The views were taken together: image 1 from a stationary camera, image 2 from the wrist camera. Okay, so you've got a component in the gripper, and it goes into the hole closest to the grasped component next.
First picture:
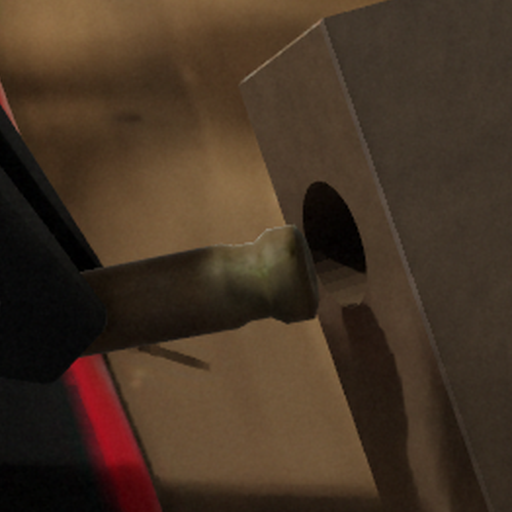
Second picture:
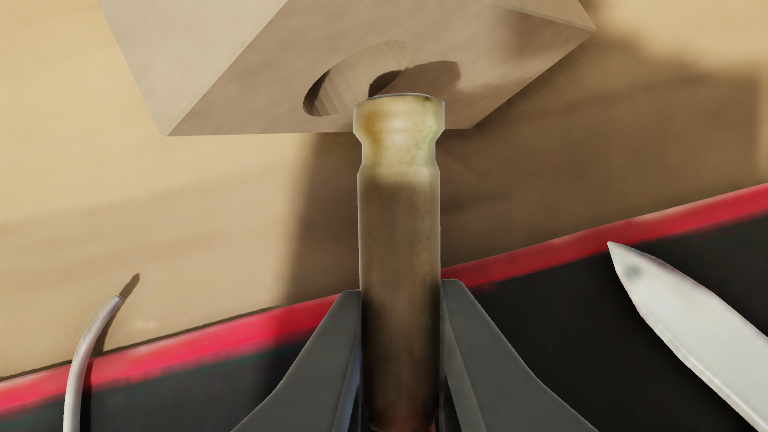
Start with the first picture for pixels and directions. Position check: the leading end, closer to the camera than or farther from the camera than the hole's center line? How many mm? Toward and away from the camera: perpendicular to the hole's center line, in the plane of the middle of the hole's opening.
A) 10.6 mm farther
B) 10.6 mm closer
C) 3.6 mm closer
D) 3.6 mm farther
C
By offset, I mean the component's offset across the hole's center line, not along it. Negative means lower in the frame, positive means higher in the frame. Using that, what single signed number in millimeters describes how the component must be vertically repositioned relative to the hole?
+2.5 mm
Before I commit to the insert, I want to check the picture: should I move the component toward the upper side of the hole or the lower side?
Move it toward the upper side in the picture.
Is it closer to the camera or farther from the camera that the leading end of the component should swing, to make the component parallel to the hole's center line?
Farther
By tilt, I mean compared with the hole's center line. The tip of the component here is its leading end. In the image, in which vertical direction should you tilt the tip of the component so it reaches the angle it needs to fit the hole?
Up
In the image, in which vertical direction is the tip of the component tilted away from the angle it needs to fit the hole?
Down
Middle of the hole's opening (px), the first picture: (334, 244)
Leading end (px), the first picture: (311, 269)
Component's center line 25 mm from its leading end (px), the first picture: (142, 308)
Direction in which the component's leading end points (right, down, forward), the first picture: [0.97, -0.22, -0.07]
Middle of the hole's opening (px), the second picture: (357, 80)
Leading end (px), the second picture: (398, 98)
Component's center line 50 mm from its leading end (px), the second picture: (412, 411)
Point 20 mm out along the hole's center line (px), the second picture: (415, 185)
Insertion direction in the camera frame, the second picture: [-0.46, -0.86, 0.22]
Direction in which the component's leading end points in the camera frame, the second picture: [-0.04, -1.00, 0.04]
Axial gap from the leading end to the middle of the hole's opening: 5.9 mm
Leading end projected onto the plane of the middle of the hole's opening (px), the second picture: (381, 68)
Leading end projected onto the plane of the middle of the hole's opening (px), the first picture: (348, 258)
